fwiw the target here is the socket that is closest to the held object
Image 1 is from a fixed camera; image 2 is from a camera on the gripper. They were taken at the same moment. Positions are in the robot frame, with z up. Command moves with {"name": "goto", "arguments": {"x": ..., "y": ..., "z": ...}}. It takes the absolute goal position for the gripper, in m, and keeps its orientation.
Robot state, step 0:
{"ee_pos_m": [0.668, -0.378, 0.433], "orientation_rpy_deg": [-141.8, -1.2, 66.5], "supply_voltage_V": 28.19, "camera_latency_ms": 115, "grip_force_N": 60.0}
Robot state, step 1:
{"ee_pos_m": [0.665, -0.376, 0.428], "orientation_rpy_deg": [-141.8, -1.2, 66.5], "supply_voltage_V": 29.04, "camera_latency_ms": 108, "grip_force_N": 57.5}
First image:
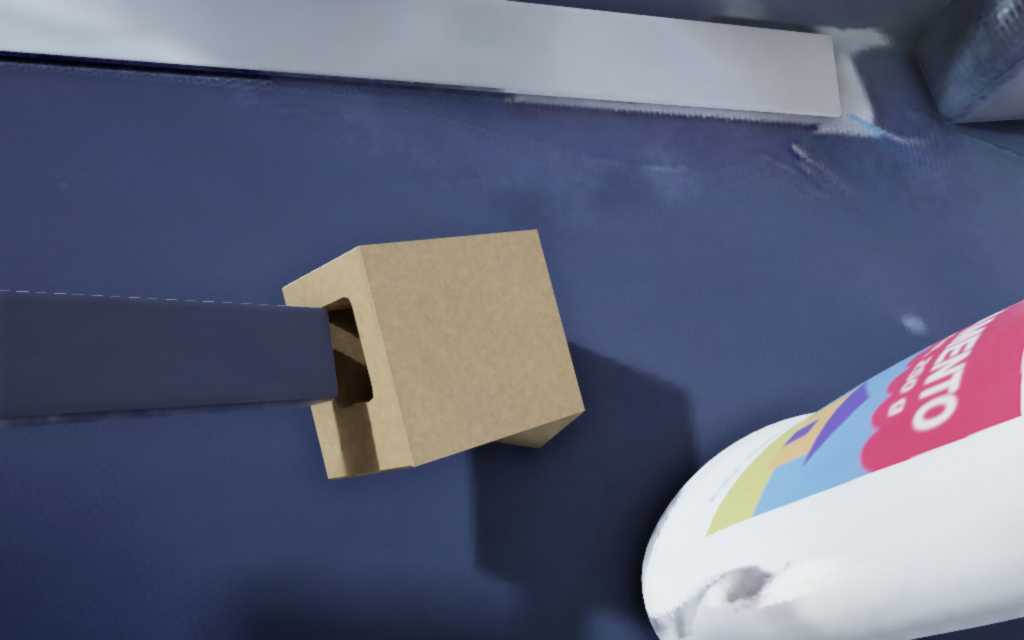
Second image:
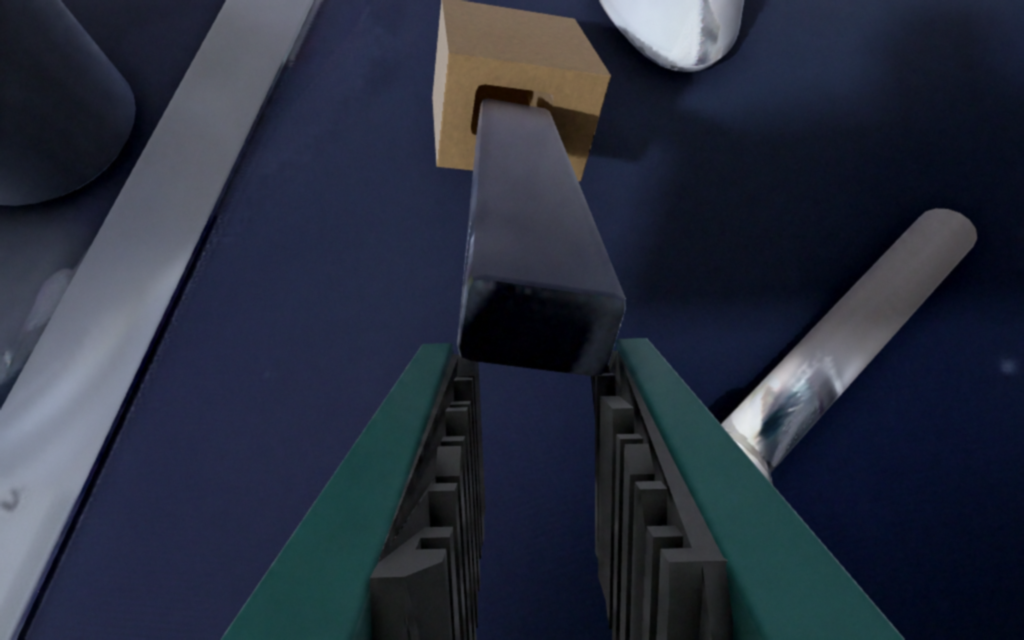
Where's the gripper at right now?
[0.665, -0.376, 0.428]
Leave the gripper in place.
{"name": "goto", "arguments": {"x": 0.665, "y": -0.376, "z": 0.428}}
